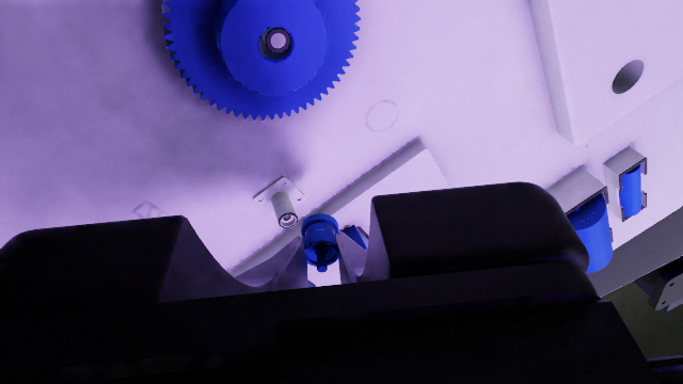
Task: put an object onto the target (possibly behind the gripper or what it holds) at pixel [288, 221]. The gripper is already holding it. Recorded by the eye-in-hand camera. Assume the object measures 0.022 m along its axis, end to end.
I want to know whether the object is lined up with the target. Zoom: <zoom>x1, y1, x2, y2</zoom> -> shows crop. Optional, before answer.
<zoom>240, 150, 380, 290</zoom>
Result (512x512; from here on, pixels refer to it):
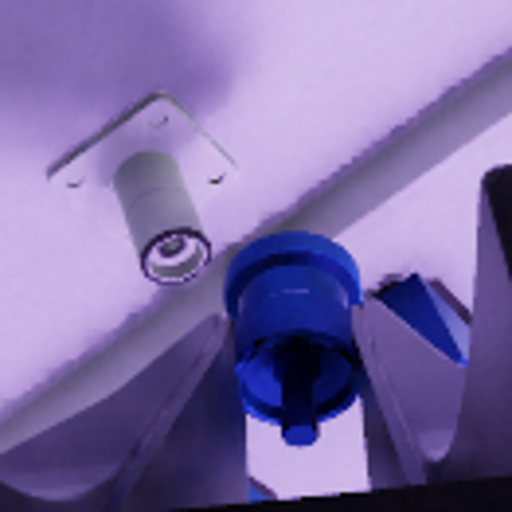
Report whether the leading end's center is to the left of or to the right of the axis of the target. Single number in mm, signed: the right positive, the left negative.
11
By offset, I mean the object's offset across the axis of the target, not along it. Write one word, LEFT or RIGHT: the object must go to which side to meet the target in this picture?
LEFT
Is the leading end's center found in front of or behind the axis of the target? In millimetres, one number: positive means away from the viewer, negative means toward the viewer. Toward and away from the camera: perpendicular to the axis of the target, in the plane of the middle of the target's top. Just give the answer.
-3
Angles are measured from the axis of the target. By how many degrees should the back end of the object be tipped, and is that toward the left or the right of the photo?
14°, toward the right.
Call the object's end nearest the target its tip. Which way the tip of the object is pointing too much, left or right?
It points too much to the right.
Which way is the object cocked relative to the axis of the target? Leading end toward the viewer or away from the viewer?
away
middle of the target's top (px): [176, 259]
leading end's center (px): [291, 281]
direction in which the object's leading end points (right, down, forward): [-0.07, -0.60, 0.80]
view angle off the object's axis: 42°
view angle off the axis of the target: 44°
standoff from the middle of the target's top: 13 mm
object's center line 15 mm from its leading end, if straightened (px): [336, 380]
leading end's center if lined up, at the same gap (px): [206, 340]
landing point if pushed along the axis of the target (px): [257, 202]
